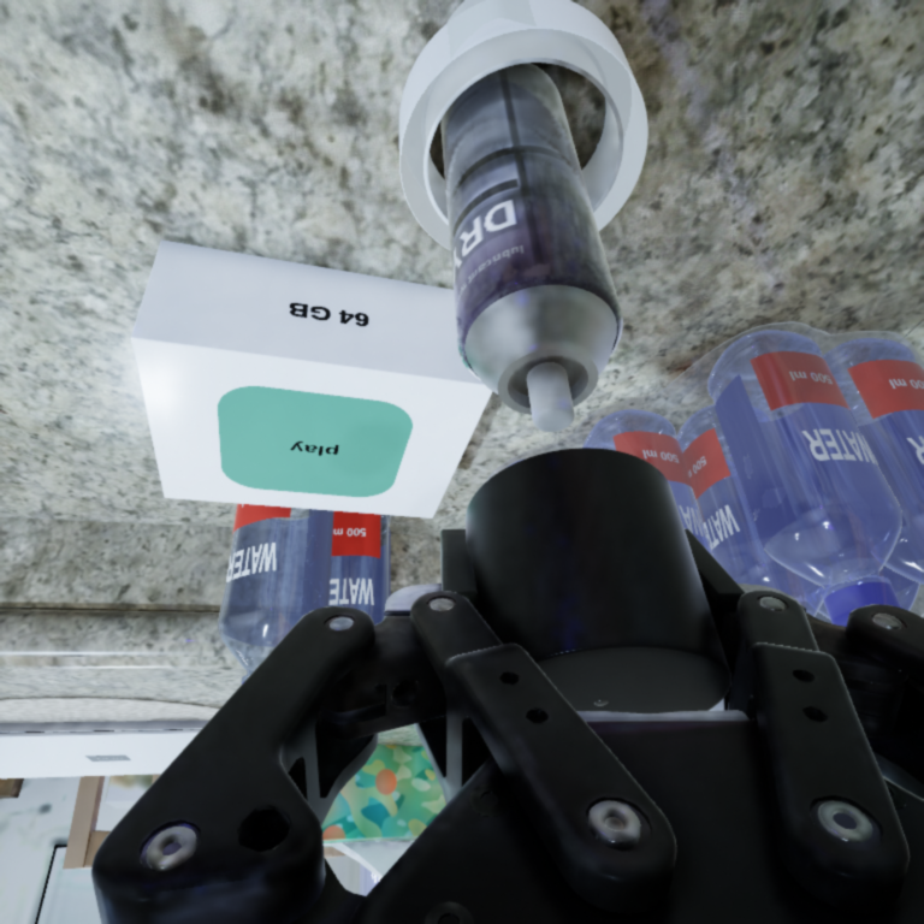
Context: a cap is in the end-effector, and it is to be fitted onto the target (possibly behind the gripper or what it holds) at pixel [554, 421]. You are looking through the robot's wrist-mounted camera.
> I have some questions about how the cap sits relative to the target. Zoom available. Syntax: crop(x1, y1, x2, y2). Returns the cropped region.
crop(410, 300, 840, 730)
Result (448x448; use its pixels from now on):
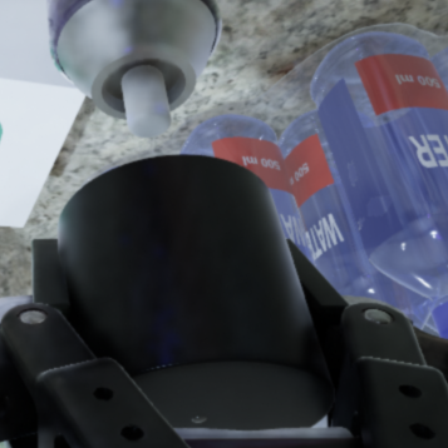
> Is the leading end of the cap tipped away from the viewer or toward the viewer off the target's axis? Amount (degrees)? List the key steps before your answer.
If it were straight, the cap would be seen about 62° from end-on
It's seen about 55° from end-on
Its back end leans 62 - 55 = 7° toward the viewer, so its leading end points away from the viewer
So: 7 degrees away
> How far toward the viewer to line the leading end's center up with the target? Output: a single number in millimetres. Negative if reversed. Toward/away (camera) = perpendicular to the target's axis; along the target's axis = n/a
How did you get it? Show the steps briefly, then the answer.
Leading end at [164, 225], target at [150, 127]
Gap along the axis ≈ 33.2 mm
Pushed straight on, it lands at [145, 116]
Its miss has a component of 10.8 px toward the viewer
Scale that way ≈ 2.2 px/mm
Offset = 10.8 / 2.2 = 4.9 mm
So: -4.9
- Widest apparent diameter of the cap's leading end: 218 px
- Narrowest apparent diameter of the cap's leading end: 125 px
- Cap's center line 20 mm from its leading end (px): [177, 299]
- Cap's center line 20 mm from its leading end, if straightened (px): [177, 304]
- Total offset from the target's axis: 5.0 mm
